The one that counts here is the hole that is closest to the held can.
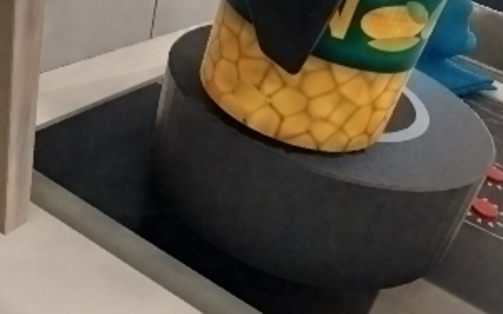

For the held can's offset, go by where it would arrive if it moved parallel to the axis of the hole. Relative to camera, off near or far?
Near
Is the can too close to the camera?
Yes.
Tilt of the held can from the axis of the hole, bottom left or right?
left
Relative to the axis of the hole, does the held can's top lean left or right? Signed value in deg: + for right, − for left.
3
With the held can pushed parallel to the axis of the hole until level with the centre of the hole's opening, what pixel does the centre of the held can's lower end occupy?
(290, 103)
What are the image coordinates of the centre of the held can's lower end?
(293, 94)
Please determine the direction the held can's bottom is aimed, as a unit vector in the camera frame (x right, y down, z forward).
[-0.30, 0.84, 0.46]
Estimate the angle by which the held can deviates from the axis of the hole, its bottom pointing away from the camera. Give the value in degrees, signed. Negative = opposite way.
1
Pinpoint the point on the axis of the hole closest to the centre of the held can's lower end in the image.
(336, 78)
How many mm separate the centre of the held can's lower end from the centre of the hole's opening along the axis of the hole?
3.6 mm
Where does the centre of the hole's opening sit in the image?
(333, 86)
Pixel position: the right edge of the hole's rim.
(416, 113)
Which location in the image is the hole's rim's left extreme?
(252, 60)
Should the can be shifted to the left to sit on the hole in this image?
No
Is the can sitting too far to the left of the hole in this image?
Yes
